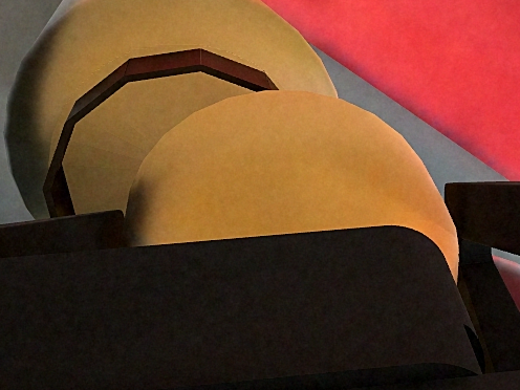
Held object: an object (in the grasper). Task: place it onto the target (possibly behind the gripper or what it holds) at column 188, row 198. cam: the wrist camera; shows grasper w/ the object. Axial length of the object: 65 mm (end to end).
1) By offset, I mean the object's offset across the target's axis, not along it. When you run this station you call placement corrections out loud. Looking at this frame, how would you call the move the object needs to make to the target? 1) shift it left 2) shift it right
1

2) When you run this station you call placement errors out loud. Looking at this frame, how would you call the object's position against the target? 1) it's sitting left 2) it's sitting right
2

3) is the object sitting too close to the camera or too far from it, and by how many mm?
too far from the camera, 5.6 mm

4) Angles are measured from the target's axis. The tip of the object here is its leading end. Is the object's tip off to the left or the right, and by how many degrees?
The right, 5°

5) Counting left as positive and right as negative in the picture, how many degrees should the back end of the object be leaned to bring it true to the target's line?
-5°

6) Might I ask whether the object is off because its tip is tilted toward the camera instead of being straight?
Yes
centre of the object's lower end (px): [286, 232]
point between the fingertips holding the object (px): [289, 228]
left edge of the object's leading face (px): [126, 247]
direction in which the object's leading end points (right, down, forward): [-0.13, -0.47, 0.87]
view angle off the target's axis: 23 degrees
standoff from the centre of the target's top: 10.5 mm
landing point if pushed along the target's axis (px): [281, 211]
